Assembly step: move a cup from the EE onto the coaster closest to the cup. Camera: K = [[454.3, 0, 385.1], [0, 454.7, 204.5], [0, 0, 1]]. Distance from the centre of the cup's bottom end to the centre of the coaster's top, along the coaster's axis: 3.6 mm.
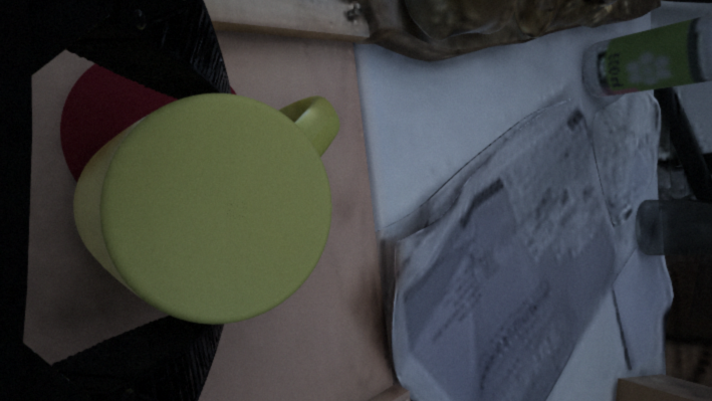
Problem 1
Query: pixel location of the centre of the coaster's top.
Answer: [169, 139]
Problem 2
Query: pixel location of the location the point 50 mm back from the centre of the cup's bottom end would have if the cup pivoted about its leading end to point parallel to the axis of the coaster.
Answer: [203, 208]
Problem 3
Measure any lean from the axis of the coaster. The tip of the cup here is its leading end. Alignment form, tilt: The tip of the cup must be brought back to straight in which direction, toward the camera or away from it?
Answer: The tip must be brought back 3.3° toward the camera.
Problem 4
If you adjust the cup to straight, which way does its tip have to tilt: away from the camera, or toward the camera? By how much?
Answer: Toward the camera, 3.3 degrees
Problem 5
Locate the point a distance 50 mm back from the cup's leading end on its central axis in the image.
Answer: [196, 208]
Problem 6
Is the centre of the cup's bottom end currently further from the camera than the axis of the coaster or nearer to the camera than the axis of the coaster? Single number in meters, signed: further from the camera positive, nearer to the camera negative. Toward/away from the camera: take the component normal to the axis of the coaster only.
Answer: -0.0071
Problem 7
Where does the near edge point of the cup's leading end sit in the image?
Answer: [74, 218]
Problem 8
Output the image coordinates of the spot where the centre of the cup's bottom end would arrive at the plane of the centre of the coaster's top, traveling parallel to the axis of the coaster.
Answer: [164, 205]
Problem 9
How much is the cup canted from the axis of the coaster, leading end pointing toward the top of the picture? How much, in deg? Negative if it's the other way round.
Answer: -0.6
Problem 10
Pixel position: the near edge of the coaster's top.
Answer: [60, 145]
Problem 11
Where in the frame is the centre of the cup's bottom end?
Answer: [167, 205]
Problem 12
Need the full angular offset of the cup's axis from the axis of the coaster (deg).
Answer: 3.4°
